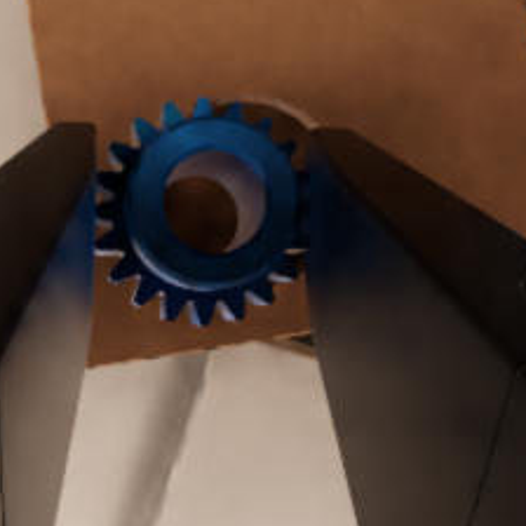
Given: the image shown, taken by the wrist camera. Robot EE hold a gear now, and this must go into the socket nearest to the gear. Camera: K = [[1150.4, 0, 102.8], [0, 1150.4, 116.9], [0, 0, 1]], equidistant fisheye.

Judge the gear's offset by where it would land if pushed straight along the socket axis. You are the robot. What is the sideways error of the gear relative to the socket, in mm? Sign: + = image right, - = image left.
-6.1 mm

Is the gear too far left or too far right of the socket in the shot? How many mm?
Left, 6.1 mm

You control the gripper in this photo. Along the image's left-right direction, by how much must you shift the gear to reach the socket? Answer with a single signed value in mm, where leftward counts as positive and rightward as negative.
-6.1 mm

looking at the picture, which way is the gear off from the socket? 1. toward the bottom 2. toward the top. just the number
1

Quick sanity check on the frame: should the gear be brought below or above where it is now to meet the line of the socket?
Above

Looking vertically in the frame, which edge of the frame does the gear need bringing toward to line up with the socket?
The top edge

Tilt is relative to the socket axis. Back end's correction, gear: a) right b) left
b

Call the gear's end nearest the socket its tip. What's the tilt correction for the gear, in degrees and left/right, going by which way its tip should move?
6° right

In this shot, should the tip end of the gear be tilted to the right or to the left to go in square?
It should be tilted to the right.

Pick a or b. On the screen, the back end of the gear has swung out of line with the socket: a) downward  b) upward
b

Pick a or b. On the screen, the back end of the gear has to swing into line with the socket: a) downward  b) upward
a

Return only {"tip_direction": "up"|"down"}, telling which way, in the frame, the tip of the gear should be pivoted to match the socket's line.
{"tip_direction": "up"}
